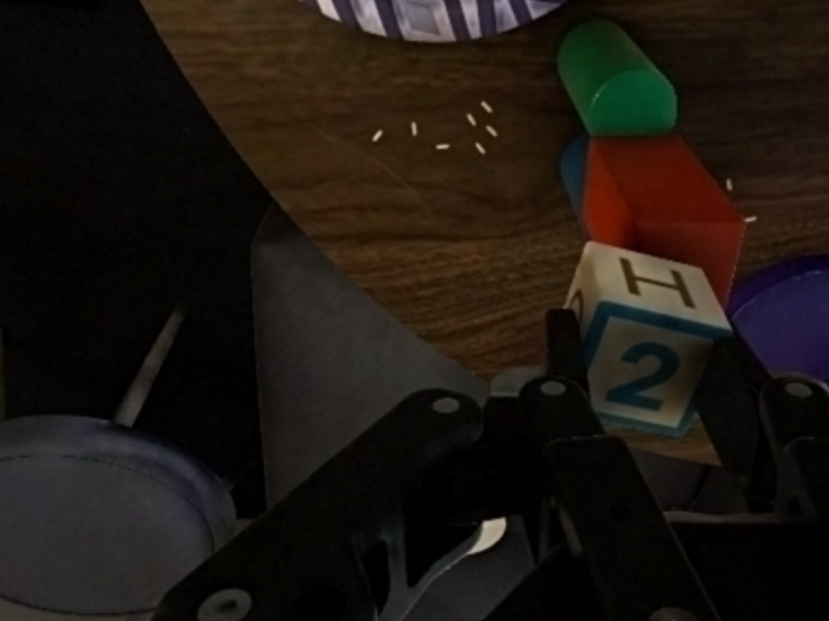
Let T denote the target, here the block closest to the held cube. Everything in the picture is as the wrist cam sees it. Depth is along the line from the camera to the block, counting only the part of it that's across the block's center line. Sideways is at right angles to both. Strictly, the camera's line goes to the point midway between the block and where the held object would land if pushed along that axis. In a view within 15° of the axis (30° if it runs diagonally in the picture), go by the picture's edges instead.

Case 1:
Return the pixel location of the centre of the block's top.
(683, 272)
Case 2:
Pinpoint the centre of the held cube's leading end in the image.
(625, 305)
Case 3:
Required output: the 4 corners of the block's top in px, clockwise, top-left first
(636, 224), (749, 221), (725, 315), (622, 320)
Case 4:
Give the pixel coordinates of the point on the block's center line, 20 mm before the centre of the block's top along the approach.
(708, 317)
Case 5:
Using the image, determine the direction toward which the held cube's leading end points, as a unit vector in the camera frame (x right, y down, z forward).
[-0.03, -0.51, 0.86]
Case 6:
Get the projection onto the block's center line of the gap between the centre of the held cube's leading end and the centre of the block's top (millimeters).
8.0 mm
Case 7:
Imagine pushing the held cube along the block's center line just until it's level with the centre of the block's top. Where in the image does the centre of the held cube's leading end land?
(617, 287)
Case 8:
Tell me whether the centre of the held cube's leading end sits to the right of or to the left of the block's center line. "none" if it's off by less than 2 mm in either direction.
Left
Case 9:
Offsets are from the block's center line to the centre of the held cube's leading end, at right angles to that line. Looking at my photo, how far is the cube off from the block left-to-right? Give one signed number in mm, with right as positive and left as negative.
-17.1 mm
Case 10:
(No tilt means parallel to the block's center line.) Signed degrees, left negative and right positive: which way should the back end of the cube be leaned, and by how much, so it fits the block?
+3°
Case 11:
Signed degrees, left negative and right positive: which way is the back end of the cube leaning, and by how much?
-3°
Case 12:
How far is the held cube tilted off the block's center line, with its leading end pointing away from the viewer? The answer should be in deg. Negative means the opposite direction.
8
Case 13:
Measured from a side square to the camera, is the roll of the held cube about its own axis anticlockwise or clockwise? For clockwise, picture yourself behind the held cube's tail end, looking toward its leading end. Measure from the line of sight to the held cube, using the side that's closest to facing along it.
Clockwise
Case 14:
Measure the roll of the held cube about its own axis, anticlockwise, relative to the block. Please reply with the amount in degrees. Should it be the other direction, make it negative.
-13
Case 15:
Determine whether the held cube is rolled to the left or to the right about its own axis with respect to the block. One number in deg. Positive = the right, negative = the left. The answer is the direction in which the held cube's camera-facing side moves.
13
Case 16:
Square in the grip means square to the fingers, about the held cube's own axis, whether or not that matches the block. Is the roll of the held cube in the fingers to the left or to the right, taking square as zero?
Right
